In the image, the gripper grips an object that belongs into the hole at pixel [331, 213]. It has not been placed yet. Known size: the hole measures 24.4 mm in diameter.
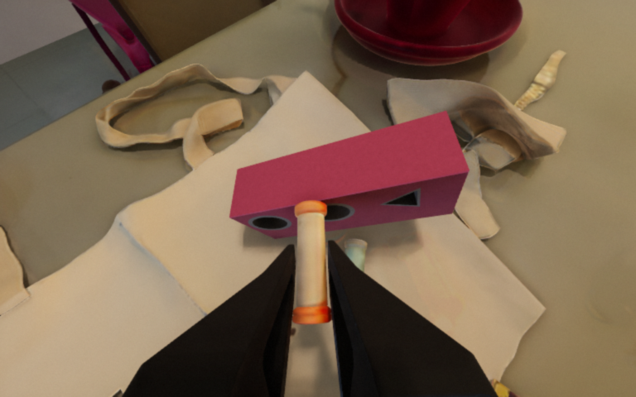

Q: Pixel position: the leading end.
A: [310, 205]

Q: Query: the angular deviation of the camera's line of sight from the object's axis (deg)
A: 67 degrees

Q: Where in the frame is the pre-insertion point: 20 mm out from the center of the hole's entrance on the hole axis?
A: [332, 243]

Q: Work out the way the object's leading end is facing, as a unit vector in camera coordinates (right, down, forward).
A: [-0.03, -0.91, 0.42]

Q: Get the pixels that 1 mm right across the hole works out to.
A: 1.6

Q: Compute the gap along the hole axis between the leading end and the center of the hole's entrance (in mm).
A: 2.0 mm

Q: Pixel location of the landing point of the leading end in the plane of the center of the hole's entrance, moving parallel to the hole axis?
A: [310, 202]

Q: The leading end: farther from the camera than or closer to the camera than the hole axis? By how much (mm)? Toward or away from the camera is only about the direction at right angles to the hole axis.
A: closer, 16.6 mm

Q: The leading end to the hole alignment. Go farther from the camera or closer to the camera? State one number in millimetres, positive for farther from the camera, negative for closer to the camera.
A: 16.6

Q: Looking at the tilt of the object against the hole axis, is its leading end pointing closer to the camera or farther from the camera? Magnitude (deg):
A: closer, 2 degrees

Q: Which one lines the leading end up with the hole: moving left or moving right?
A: right

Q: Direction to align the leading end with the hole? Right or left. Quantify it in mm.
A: right, 12.2 mm

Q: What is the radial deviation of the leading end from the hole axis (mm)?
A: 20.6 mm
